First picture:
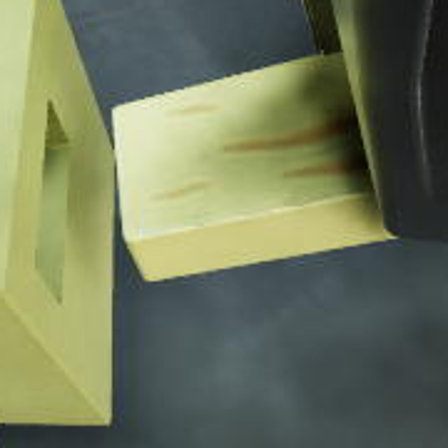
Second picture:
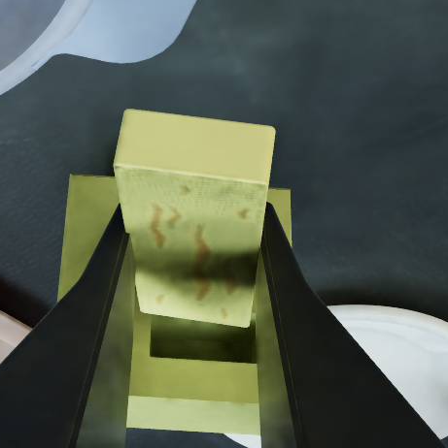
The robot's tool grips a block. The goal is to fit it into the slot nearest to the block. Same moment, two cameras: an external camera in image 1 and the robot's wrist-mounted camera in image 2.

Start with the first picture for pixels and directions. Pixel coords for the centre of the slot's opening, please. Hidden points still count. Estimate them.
[54, 198]
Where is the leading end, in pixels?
[125, 190]
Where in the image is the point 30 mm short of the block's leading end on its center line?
[344, 142]
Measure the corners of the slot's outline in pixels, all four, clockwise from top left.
[48, 96], [70, 145], [61, 306], [34, 267]
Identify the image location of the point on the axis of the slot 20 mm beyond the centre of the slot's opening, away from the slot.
[200, 185]
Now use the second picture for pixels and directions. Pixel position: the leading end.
[197, 298]
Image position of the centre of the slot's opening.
[207, 334]
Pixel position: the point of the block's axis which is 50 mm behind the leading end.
[195, 209]
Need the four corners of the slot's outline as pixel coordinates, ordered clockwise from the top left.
[151, 306], [264, 313], [264, 364], [149, 356]
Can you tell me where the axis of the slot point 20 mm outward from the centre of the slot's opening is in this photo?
[217, 301]
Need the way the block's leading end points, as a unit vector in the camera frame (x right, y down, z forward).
[0.04, 0.45, 0.89]
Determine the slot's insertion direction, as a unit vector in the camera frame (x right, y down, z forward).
[-0.07, 0.51, 0.86]
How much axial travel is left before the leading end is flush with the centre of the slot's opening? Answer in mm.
9 mm
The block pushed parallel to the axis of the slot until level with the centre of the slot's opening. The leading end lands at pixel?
[193, 313]
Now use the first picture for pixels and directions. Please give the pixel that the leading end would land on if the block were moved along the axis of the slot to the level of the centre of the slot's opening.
[65, 196]
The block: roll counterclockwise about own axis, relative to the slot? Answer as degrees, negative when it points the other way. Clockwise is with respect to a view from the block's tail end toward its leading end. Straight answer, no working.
-7
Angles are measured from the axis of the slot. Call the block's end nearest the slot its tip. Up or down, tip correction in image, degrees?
Up 7°
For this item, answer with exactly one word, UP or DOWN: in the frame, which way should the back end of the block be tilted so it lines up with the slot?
DOWN
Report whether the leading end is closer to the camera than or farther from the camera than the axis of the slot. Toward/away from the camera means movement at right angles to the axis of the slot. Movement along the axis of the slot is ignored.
farther
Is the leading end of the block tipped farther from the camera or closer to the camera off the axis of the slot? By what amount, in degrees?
0°
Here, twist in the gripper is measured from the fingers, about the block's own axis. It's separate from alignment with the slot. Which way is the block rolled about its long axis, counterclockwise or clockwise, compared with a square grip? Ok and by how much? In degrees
clockwise, 8°
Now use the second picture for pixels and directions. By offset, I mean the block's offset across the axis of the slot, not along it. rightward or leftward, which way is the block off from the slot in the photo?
leftward
